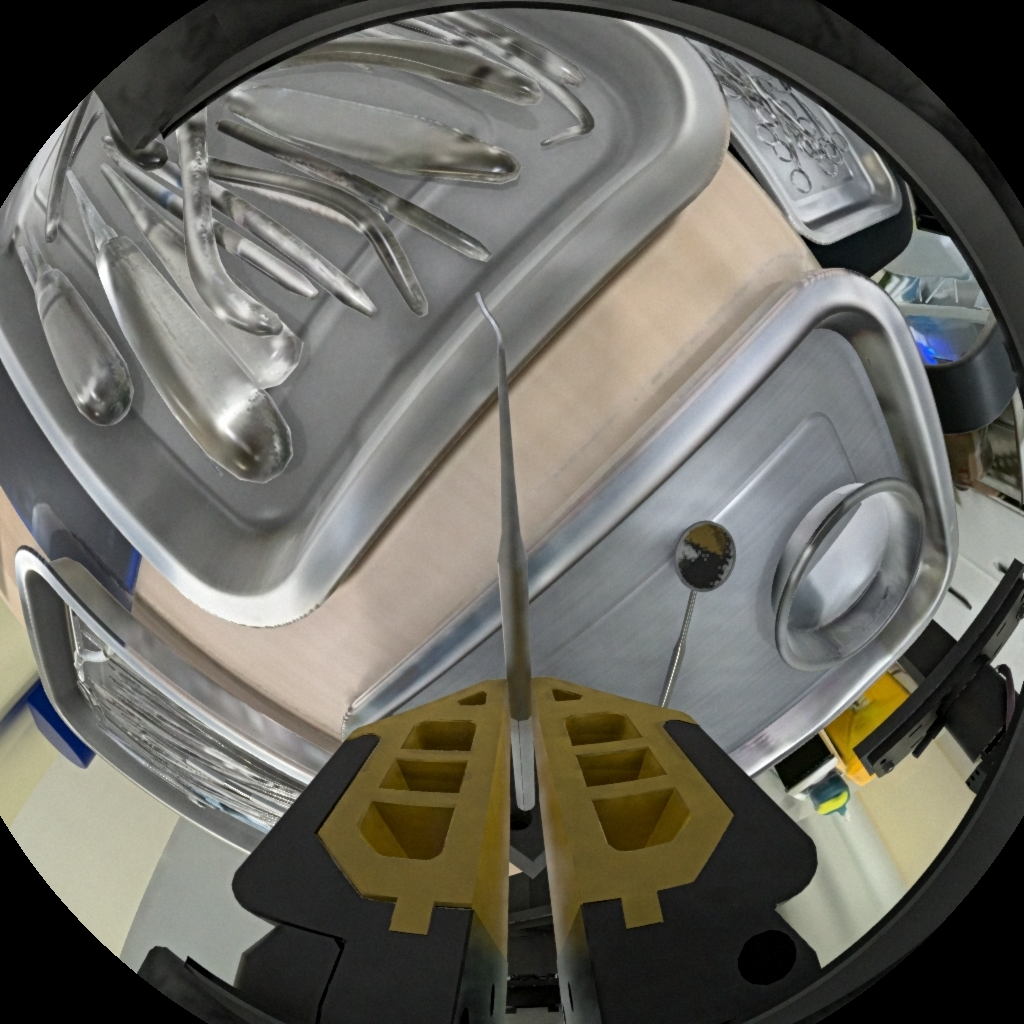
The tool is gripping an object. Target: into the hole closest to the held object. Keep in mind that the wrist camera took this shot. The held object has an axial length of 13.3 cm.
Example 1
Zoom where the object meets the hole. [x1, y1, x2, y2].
[480, 750, 590, 860]
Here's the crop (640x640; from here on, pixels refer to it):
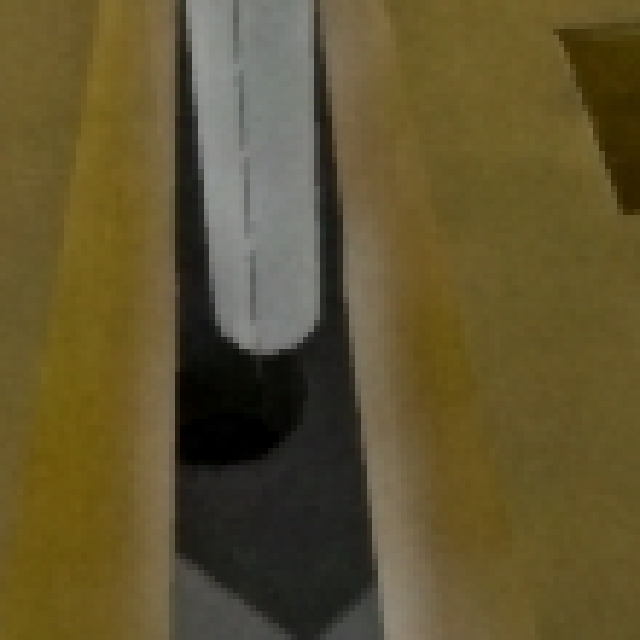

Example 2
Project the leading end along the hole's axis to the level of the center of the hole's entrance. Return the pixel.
(270, 413)

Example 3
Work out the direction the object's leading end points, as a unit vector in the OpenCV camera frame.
[0.05, 0.92, 0.38]

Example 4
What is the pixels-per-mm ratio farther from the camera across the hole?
14.2

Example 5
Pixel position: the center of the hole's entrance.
(215, 392)

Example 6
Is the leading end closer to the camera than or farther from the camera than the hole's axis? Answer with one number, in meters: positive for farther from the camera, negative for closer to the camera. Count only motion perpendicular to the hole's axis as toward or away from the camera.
-0.002

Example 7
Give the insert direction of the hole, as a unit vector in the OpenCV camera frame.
[0.04, 0.93, 0.37]

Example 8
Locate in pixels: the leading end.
(267, 315)

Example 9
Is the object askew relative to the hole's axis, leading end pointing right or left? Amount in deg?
1° right

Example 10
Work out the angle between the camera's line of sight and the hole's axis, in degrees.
25

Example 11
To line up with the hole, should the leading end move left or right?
Left

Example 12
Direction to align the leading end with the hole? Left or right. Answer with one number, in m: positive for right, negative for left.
-0.003
